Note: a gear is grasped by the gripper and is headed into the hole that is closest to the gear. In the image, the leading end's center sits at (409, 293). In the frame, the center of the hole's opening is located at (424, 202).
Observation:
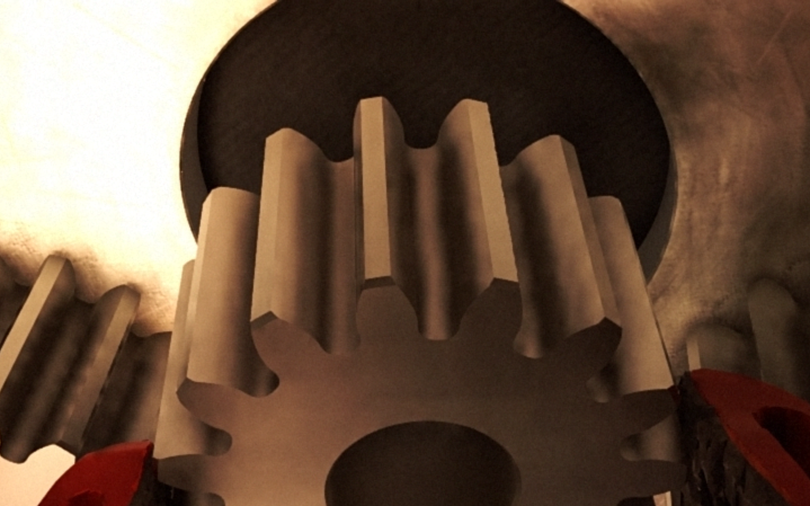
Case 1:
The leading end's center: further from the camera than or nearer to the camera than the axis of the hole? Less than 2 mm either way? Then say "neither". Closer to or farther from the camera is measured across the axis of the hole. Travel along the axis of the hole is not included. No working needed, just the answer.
neither

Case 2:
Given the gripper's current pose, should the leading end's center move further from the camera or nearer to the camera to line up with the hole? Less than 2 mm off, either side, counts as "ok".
ok

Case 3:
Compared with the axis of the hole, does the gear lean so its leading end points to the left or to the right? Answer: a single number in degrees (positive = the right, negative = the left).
-8

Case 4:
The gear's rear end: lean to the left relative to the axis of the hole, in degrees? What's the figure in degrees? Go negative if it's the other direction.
-8
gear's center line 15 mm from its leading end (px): (417, 400)
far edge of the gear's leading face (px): (386, 452)
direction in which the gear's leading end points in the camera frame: [-0.03, -0.65, 0.76]
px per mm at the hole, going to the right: 9.7
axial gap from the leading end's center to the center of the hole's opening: 14.7 mm
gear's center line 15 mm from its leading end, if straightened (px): (393, 399)
